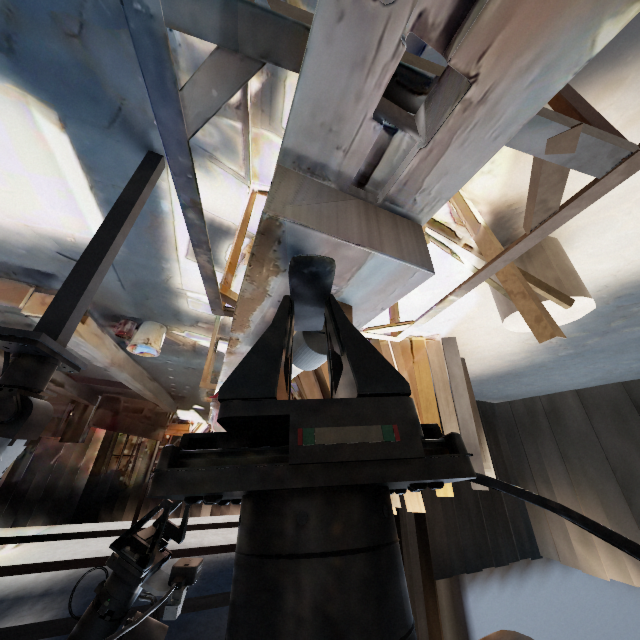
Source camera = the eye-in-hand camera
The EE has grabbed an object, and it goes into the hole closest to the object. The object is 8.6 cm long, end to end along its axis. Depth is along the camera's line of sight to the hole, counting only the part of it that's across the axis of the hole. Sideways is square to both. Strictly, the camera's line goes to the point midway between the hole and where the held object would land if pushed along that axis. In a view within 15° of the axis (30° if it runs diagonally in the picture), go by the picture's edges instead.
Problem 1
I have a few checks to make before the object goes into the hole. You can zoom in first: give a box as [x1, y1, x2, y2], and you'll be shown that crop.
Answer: [230, 240, 390, 400]
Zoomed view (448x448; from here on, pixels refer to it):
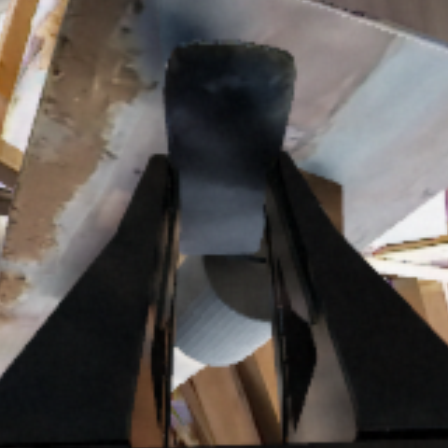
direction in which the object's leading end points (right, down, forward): [-0.07, 0.46, 0.89]
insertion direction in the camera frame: [-0.36, 0.43, 0.83]
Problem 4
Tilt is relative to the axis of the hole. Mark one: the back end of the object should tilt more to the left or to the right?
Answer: right
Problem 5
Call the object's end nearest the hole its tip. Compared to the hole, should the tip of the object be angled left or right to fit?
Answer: Left.
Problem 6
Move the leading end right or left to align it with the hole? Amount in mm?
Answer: right, 11.0 mm
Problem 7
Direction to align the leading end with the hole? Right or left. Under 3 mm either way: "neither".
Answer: right
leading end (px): [218, 253]
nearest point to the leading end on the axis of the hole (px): [268, 254]
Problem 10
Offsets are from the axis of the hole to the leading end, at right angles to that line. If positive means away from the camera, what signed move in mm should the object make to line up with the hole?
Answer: +10.7 mm
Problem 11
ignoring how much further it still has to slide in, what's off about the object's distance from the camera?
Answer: it's too close
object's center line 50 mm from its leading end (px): [224, 156]
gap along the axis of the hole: 3.9 mm
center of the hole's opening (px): [263, 260]
